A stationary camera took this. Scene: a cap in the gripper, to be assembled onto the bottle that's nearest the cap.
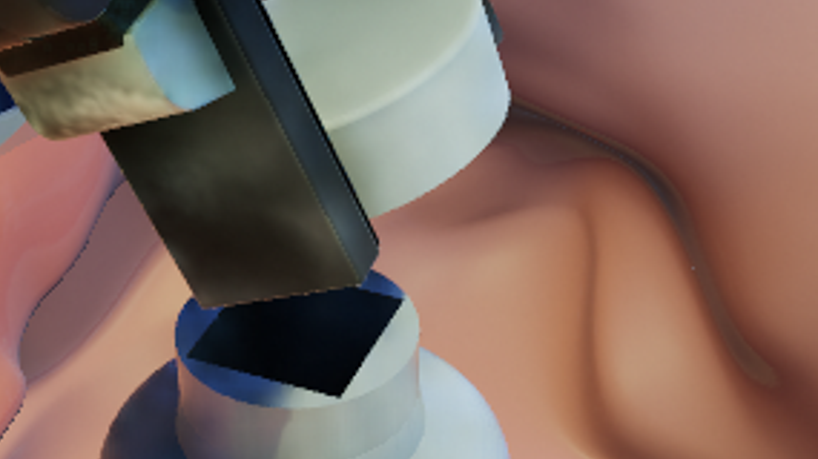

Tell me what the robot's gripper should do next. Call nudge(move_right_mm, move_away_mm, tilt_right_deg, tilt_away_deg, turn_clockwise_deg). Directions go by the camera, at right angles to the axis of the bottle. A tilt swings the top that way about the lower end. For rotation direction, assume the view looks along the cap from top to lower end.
nudge(-6.5, 0.4, 17, -5, 0)

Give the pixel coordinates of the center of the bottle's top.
(296, 327)

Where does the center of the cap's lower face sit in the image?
(344, 140)

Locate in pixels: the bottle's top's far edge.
(295, 254)

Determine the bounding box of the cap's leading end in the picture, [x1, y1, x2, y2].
[186, 51, 508, 239]

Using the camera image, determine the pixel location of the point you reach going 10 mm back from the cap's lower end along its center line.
(316, 65)

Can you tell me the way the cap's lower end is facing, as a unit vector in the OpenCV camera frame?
[0.34, 0.77, 0.54]

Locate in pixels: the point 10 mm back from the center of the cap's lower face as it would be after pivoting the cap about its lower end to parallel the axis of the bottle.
(343, 64)

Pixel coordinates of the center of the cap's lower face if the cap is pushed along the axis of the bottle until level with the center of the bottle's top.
(348, 327)
